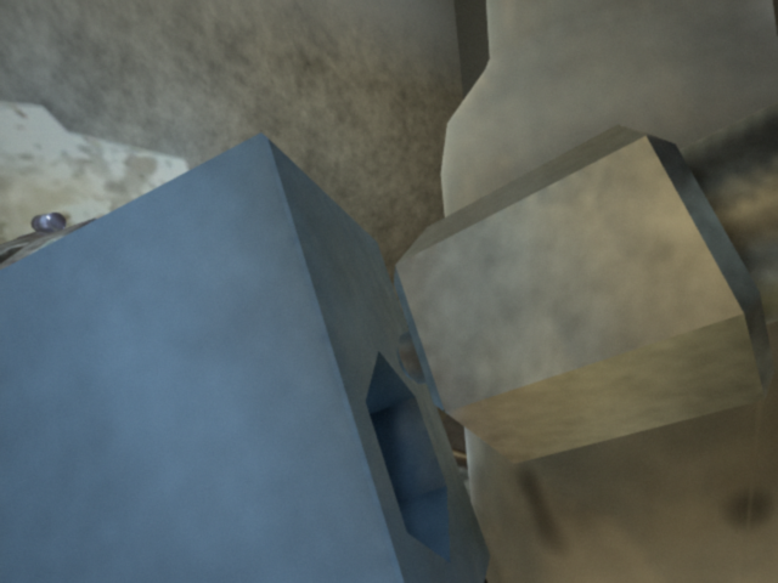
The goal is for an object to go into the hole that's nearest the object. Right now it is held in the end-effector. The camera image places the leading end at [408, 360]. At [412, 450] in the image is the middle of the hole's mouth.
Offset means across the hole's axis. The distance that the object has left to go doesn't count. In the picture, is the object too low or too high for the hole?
It's too high in the picture.

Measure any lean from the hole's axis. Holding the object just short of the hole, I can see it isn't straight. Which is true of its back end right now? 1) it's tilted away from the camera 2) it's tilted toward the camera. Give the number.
2

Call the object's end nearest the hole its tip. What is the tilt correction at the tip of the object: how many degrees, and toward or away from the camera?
15° toward the camera

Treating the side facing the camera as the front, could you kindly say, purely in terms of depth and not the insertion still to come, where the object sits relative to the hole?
In front of it

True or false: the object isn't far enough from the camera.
True

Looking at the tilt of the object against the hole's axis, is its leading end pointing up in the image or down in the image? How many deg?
1° up

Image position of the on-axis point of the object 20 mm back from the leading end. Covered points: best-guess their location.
[535, 309]

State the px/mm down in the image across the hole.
6.1

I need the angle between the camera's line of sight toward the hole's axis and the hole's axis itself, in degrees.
75

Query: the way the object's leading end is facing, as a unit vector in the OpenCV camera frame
[-0.81, 0.40, 0.43]

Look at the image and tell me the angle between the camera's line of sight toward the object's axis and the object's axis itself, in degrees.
63

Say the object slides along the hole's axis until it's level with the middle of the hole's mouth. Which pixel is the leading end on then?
[363, 378]

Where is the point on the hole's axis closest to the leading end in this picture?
[453, 435]
